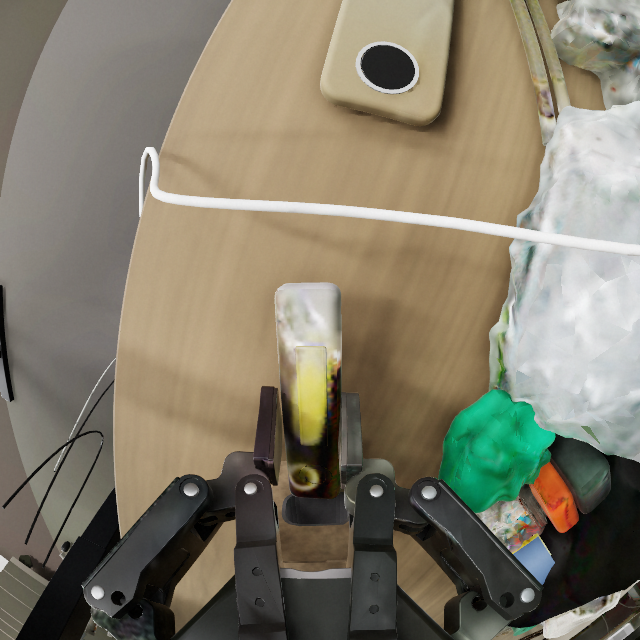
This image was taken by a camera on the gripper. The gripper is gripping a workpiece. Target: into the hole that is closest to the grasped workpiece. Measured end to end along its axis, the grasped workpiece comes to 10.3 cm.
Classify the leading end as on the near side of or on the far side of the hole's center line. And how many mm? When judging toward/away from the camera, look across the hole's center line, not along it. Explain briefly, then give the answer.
Leading end at (315, 492), hole at (317, 508)
Gap along the axis ≈ 2.3 mm
Pushed straight in, it lands at (315, 495)
Its miss has a component of 12.8 px to the far side
Scale that way ≈ 1.39 px/mm
Offset = 12.8 / 1.39 = 9.2 mm
Answer: 9.2 mm to the far side
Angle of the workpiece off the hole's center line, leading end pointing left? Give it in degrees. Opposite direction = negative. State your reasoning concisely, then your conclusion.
Leading end at (315, 492)
50 mm back along its center line: (312, 408)
If it were straight, that would be at (310, 409)
The difference has a component of 1.3 px right
At about 2.34 px/mm, that's 1.3 / 2.34 = 0.6 mm
Its rear end leans asin(0.6 / 50) = 1° that way, so its leading end points left
Answer: +1
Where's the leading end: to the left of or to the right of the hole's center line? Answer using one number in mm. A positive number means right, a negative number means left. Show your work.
Leading end at (315, 492), hole at (317, 508)
Gap along the axis ≈ 2.3 mm
Pushed straight in, it lands at (315, 495)
Its miss has a component of 0.7 px left
Scale that way ≈ 2.02 px/mm
Offset = 0.7 / 2.02 = 0.3 mm
Answer: -0.3
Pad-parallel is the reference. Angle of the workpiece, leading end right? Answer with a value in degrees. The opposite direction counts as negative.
0
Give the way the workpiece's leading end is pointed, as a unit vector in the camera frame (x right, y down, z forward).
[0.02, 0.97, 0.23]
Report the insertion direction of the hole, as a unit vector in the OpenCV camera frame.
[0.03, 0.97, 0.25]
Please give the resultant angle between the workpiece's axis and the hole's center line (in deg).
1
